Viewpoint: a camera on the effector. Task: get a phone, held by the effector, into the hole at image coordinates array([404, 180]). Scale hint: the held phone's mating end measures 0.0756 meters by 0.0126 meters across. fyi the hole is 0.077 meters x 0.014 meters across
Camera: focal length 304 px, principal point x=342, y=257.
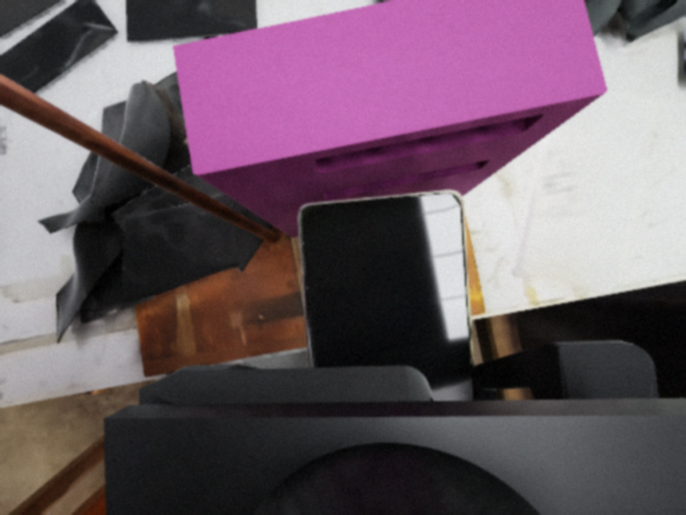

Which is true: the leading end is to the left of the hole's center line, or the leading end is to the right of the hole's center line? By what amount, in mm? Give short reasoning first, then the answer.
Leading end at x=375, y=197, hole at x=404, y=180
Gap along the axis ≈ 5.5 mm
Pushed straight in, it lands at x=373, y=185
Its miss has a component of 31.5 px to the left
Scale that way ≈ 2.18 px/mm
Offset = 31.5 / 2.18 = 14.4 mm
Final answer: 14.4 mm left

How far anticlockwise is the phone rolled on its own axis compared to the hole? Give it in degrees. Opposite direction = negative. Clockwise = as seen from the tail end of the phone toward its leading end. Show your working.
Across its leading end, its midline runs from x=302, y=204 to x=454, y=189
Matched to the hole, that would run from x=300, y=203 to x=451, y=190
So it's rolled about 7° anticlockwise
Final answer: 7

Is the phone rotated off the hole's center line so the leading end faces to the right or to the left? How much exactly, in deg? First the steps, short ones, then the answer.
Leading end at x=375, y=197
50 mm back along its center line: x=383, y=303
If it were straight, that would be at x=397, y=303
The difference has a component of 13.9 px to the left
At about 2.17 px/mm, that's 13.9 / 2.17 = 6.4 mm
Its tail end leans asin(6.4 / 50) = 7° that way, so its leading end points to the right
Final answer: 7 degrees right

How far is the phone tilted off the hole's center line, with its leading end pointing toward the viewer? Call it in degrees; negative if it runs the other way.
5

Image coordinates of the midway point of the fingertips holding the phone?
x=389, y=387

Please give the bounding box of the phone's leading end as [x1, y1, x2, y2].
[299, 186, 457, 206]

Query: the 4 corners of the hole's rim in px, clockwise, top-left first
x=323, y=192, x=492, y=158, x=479, y=169, x=325, y=200

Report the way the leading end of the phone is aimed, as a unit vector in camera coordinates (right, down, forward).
[-0.08, -1.00, -0.03]
